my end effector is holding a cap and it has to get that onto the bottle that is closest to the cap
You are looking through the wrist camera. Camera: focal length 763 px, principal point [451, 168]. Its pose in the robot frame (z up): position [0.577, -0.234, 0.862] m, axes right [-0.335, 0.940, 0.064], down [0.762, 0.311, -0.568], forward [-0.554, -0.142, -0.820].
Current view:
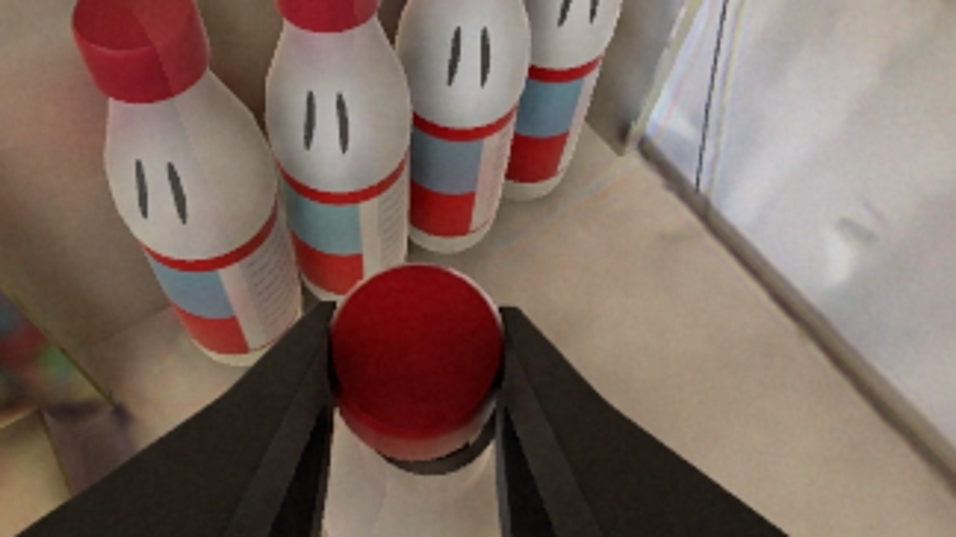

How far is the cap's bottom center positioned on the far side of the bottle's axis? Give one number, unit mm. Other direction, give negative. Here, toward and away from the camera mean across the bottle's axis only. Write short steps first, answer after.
Bottom at [415, 371], bottle at [430, 400]
Gap along the axis ≈ 1.6 mm
Pushed straight on, it lands at [415, 375]
Its miss has a component of 23.5 px to the far side
Scale that way ≈ 6.61 px/mm
Offset = 23.5 / 6.61 = 3.6 mm
Answer: 3.6
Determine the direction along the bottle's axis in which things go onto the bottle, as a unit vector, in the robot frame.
[0.00, 0.00, -1.00]
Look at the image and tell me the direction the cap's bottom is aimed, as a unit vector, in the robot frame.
[-0.09, -0.02, -1.00]
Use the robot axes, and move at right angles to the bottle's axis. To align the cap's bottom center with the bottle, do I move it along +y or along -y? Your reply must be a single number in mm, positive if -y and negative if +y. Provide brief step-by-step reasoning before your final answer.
Move right ≈ 2.6 mm, along [-0.26, 0.96, 0.00]
Move to the far side ≈ -3.6 mm, along [-0.96, -0.26, 0.00]
y: 2.6 × 0.96 + -3.6 × -0.26 = 3.4 mm
Answer: -3.4
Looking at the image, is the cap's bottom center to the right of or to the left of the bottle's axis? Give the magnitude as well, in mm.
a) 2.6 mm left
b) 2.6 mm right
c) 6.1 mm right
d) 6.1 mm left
a
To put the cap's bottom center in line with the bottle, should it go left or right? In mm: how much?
2.6 mm right
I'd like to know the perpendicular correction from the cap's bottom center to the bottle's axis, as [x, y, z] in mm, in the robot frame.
[2.8, 3.4, 0.0]
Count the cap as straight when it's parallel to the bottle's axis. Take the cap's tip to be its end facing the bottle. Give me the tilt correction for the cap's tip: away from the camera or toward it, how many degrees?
Toward the camera, 5°
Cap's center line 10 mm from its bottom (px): [416, 352]
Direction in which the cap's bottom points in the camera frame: [-0.05, 0.49, 0.87]
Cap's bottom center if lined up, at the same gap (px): [430, 397]
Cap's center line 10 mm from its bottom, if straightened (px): [417, 346]
